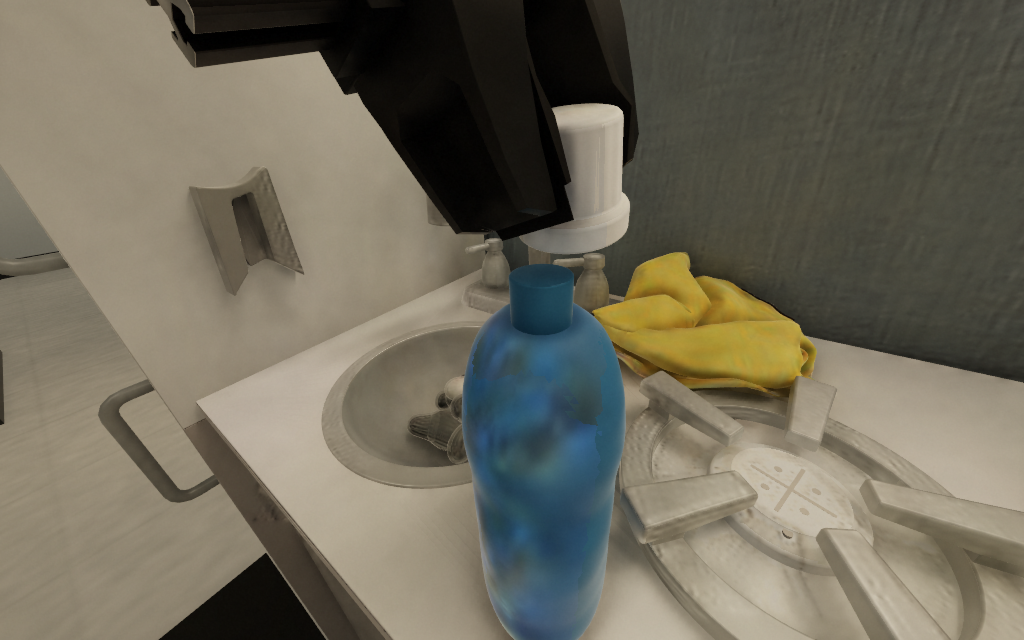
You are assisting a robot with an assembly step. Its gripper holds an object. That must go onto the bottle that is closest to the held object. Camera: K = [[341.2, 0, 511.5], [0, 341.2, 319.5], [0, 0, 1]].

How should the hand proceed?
Tilt the object's top 3° right and 13° to the far side, pivoting on its bottom. Shift the object 6.9 mm left and 6.3 mm to the near side. Then guide it straight on.
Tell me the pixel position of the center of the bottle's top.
(541, 273)
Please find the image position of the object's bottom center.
(571, 227)
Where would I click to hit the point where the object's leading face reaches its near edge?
(573, 255)
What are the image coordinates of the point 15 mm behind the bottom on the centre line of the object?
(570, 160)
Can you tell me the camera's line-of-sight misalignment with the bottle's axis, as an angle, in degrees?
69
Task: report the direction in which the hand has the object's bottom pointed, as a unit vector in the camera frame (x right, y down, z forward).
[0.13, 0.75, 0.65]
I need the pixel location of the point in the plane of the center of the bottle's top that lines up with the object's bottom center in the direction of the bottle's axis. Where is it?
(569, 264)
